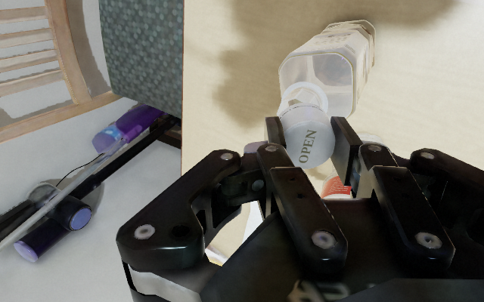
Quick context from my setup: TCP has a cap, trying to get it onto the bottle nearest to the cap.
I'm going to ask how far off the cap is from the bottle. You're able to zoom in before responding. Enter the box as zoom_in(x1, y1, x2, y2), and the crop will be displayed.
zoom_in(260, 40, 390, 170)
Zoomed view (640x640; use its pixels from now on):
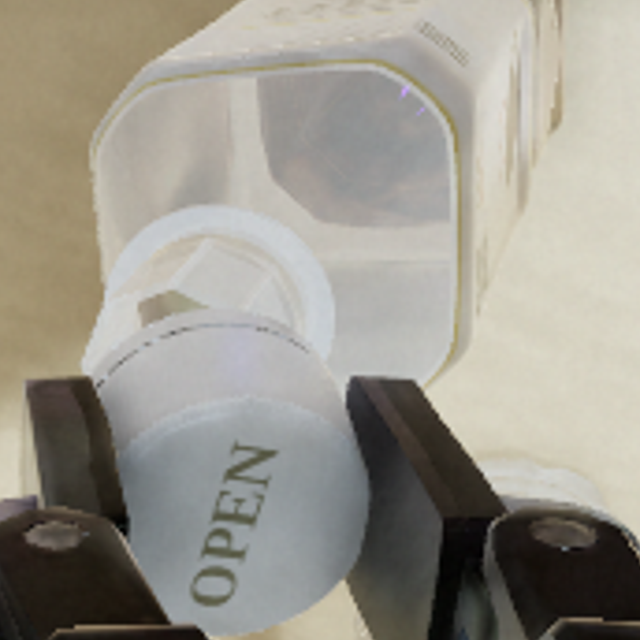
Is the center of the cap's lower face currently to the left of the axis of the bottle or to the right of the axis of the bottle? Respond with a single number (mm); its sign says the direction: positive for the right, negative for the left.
9.7
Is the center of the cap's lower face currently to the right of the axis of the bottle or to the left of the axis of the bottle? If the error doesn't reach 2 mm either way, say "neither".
Right
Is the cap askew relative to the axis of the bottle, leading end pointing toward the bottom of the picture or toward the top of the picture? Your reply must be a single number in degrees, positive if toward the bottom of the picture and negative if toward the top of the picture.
-1
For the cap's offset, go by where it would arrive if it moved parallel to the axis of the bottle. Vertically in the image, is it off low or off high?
High
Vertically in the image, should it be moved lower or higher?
Lower
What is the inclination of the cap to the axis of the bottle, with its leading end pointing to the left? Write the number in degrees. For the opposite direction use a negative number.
24
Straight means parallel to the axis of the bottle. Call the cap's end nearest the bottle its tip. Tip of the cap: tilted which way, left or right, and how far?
24° to the left
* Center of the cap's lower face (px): (204, 431)
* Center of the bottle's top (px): (174, 373)
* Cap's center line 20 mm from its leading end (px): (231, 520)
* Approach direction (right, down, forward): [0.43, -0.47, 0.77]
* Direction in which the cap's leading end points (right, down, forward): [0.02, -0.53, 0.84]
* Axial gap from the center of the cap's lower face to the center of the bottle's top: 21.0 mm
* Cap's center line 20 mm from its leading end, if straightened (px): (152, 507)
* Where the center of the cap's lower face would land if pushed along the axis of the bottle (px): (249, 364)
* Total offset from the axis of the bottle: 10.2 mm
